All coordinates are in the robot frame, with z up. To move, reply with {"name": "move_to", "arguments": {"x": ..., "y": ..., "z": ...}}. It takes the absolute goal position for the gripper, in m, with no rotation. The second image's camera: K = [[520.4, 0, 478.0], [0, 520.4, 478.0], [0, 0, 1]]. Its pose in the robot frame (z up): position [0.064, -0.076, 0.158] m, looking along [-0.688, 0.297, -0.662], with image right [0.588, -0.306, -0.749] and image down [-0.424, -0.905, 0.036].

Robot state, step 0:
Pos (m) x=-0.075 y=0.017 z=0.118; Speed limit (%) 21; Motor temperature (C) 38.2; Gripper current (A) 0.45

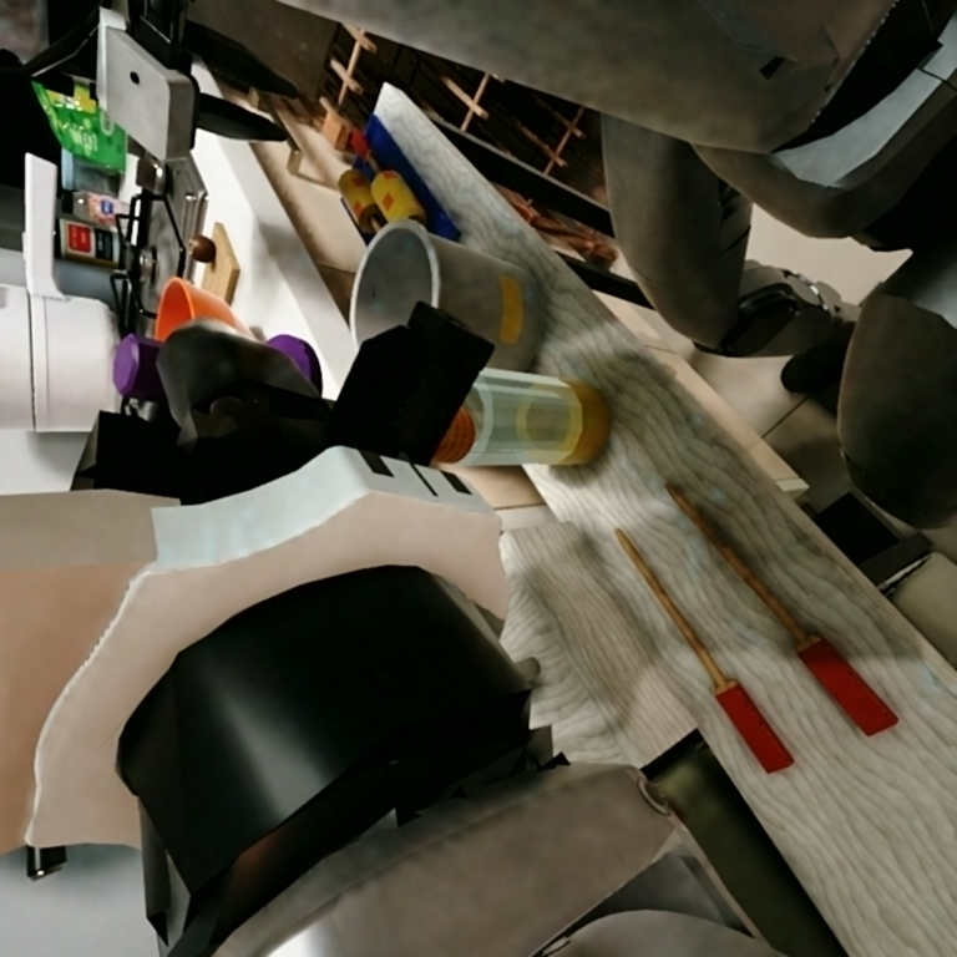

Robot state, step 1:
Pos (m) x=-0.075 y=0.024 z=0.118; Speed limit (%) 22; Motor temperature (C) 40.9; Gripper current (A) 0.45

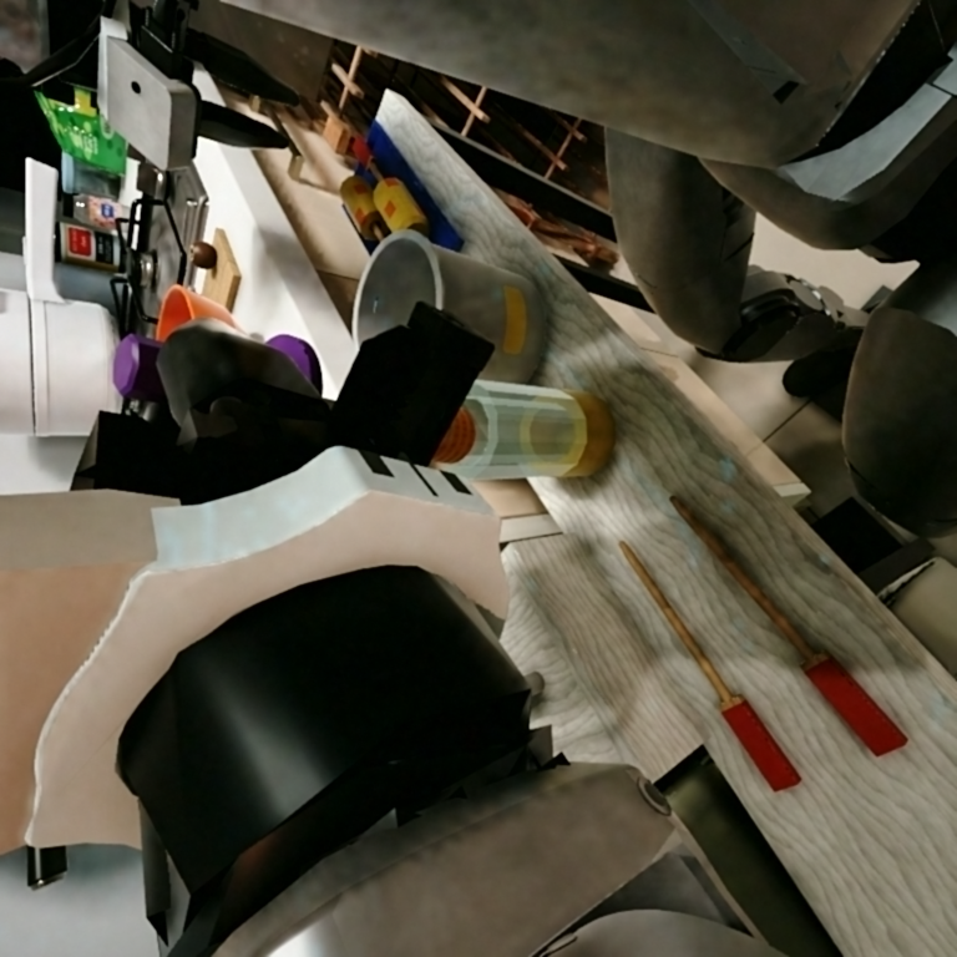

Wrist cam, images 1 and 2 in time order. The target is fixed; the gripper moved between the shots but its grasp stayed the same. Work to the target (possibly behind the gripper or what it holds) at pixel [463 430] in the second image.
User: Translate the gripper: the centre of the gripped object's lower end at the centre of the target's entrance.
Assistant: {"name": "move_to", "arguments": {"x": -0.077, "y": 0.028, "z": 0.112}}
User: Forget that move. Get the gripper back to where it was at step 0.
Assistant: {"name": "move_to", "arguments": {"x": -0.075, "y": 0.017, "z": 0.118}}
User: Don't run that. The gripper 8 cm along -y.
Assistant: {"name": "move_to", "arguments": {"x": -0.075, "y": -0.056, "z": 0.118}}
